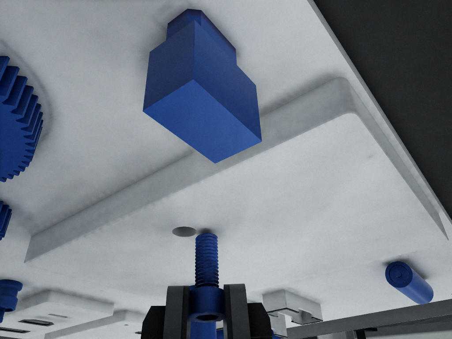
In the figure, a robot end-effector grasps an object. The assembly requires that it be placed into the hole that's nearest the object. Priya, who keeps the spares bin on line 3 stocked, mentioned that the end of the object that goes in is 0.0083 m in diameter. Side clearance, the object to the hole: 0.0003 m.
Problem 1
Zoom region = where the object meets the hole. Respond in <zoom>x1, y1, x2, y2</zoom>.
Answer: <zoom>150, 219, 270, 339</zoom>
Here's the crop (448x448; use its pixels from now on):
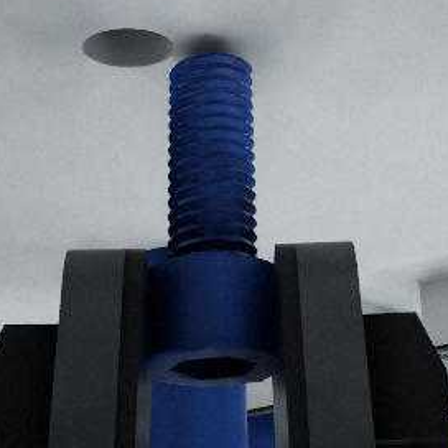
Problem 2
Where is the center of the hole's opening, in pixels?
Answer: (128, 49)
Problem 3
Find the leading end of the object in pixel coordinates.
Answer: (210, 69)
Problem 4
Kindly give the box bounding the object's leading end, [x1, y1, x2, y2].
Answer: [169, 50, 252, 87]
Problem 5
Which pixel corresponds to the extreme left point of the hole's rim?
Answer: (82, 49)
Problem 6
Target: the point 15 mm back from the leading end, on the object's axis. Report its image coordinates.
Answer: (210, 216)
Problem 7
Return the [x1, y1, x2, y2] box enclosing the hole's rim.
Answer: [82, 30, 173, 67]
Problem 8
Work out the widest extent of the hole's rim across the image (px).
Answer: 90
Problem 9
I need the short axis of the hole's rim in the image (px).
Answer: 38
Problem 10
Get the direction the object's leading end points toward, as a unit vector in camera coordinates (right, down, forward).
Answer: [-0.03, -0.80, 0.59]
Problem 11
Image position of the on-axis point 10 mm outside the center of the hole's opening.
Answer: (125, 145)
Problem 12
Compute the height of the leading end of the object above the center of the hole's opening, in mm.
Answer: 2
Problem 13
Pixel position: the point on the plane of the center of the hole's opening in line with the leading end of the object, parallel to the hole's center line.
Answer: (210, 47)
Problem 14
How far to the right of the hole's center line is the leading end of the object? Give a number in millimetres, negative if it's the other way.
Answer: +8
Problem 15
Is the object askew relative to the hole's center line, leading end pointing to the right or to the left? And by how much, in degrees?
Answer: 0°
